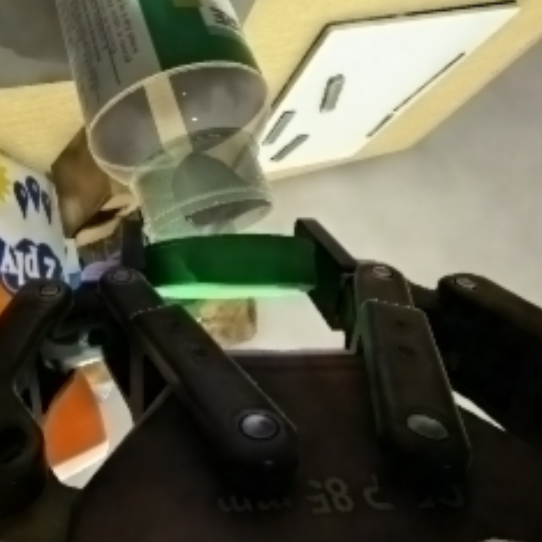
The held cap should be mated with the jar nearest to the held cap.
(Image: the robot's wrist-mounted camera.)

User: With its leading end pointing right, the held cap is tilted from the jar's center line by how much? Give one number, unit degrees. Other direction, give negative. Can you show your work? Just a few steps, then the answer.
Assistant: Leading end at (222,251)
10 mm back along its center line: (224,280)
If it were straight, that would be at (232,279)
The difference has a component of 7.2 px left
At about 2.97 px/mm, that's 7.2 / 2.97 = 2.4 mm
Its back end leans asin(2.4 / 10) = 14° that way, so its leading end points right
Answer: 14
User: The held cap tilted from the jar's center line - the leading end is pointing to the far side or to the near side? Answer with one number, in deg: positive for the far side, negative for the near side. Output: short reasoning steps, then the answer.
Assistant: If it were straight, the held cap would be seen about 79° from end-on
It's seen about 81° from end-on
Its back end leans 81 - 79 = 2° to the far side, so its leading end points to the near side
Answer: -2
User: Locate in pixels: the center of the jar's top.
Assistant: (212,225)
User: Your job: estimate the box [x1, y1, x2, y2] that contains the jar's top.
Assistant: [149, 198, 275, 248]
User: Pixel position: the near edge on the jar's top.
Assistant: (205,207)
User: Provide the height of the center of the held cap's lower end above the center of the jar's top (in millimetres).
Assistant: 14.7 mm
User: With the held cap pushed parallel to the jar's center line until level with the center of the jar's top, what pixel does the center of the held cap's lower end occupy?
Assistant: (209,212)
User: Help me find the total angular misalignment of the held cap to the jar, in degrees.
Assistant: 14°
